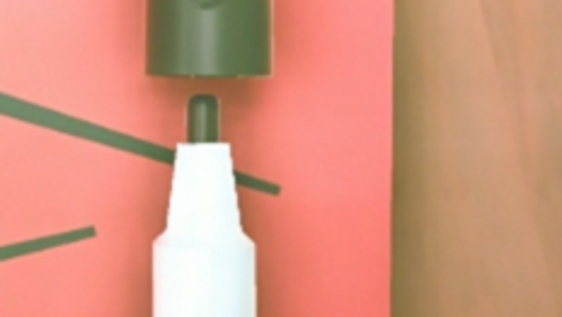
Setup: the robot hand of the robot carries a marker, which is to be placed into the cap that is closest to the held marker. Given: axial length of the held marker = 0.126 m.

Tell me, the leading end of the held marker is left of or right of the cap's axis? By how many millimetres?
0.5 mm left

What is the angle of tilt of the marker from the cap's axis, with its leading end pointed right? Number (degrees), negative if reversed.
-1

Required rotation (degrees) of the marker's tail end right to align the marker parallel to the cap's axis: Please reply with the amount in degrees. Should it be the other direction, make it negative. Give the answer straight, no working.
-1

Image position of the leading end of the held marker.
(202, 94)

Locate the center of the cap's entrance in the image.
(207, 76)

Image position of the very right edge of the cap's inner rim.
(260, 77)

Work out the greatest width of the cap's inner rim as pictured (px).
105

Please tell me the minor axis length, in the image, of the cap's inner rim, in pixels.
1

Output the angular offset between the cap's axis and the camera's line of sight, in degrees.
90

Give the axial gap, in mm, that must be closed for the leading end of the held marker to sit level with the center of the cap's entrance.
2.1 mm

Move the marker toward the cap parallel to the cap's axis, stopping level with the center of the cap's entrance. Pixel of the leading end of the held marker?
(202, 76)
